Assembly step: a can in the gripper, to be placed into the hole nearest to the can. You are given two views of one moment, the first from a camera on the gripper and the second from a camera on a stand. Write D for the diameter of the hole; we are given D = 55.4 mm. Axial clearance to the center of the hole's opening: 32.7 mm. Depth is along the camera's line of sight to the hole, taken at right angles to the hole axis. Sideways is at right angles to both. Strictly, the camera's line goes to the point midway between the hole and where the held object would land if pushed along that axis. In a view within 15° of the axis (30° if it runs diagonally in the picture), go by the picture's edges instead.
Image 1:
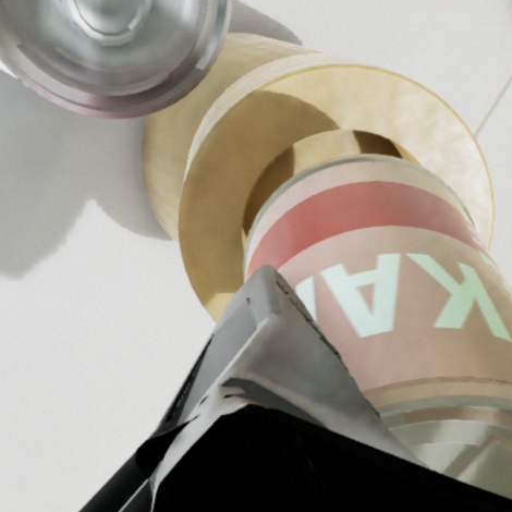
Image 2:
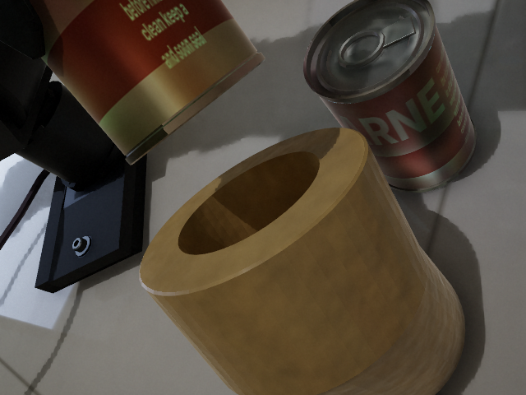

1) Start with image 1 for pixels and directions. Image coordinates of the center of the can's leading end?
(363, 266)

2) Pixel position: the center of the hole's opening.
(345, 232)

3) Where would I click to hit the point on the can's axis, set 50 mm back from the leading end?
(394, 407)

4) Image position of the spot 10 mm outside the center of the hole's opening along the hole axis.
(351, 243)

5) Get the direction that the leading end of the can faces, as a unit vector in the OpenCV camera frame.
[-0.13, -0.49, 0.86]

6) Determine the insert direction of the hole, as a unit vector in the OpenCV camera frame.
[-0.23, -0.38, 0.90]

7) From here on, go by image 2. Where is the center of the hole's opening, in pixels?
(246, 198)

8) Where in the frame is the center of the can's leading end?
(198, 112)

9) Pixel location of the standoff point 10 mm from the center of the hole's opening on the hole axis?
(230, 175)

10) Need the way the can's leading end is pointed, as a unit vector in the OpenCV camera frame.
[0.60, 0.76, 0.24]

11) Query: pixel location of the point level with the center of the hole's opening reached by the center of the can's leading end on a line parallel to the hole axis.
(251, 194)

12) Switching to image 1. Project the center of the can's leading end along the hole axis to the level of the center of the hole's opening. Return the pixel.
(339, 225)

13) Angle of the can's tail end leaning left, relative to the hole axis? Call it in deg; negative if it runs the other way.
8

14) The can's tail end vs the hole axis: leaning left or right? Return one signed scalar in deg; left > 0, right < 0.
8

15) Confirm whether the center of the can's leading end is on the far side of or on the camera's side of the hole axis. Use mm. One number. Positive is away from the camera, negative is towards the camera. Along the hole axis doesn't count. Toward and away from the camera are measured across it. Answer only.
-2.5

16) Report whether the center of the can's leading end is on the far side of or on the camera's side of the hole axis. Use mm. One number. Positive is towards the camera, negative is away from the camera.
2.5

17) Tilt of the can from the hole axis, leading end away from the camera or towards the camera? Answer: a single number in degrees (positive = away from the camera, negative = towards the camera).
-3

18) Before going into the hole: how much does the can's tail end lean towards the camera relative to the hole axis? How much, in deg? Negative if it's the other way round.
-3

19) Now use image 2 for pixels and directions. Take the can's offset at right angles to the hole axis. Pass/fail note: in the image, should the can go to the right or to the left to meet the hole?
To the left

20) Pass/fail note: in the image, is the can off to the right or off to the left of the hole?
Off to the right
